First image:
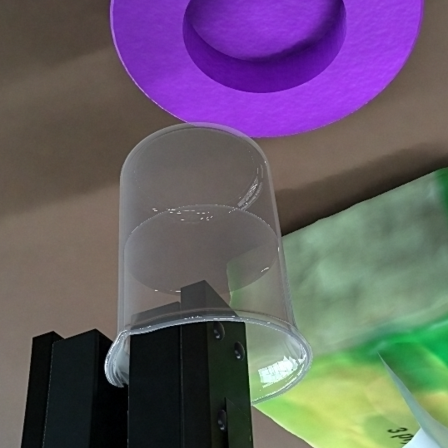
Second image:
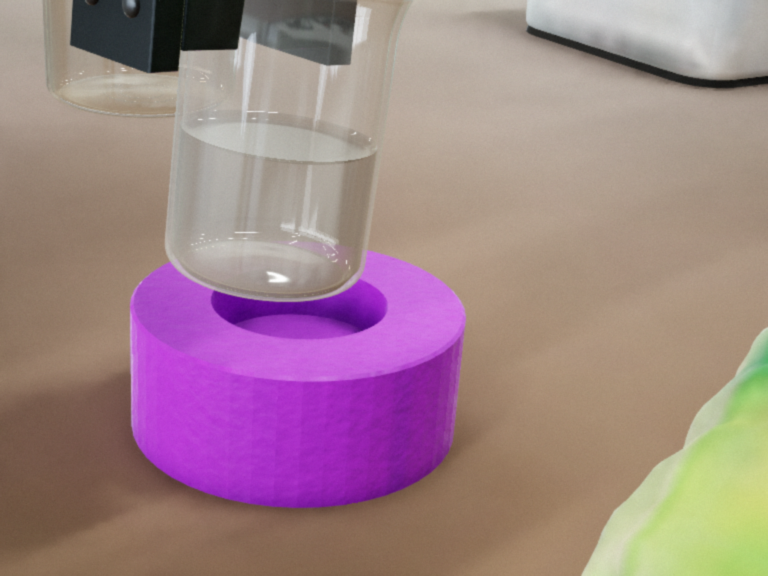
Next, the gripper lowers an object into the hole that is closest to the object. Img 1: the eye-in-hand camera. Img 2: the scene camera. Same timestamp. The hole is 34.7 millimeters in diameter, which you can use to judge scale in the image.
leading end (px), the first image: (195, 169)
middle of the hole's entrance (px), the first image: (264, 31)
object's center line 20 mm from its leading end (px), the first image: (200, 239)
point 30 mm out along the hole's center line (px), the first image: (267, 134)
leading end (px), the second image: (263, 271)
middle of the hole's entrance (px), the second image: (300, 300)
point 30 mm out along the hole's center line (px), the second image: (306, 154)
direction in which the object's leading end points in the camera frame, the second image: [-0.14, 0.93, 0.34]
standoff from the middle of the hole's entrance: 17 mm
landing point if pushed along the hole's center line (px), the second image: (260, 363)
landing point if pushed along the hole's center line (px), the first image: (197, 114)
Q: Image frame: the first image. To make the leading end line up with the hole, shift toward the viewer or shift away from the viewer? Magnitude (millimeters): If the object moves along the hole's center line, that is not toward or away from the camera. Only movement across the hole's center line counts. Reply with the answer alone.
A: toward, 24 mm
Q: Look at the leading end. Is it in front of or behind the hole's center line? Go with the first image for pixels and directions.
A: behind
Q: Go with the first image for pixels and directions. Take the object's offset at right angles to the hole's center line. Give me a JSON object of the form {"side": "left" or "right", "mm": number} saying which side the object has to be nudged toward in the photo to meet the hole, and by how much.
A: {"side": "right", "mm": 15}
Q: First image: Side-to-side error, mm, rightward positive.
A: -15 mm
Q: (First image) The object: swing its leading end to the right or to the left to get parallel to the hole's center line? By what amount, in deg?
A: right, 5°
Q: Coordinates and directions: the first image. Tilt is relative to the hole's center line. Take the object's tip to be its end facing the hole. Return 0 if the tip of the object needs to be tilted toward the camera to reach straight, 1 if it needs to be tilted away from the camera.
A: 0
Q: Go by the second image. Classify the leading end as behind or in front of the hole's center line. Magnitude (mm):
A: in front, 28 mm
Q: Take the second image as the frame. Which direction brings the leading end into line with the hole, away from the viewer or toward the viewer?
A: away
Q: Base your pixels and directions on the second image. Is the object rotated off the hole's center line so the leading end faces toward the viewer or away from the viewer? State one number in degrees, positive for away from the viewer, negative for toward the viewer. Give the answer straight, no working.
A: -3
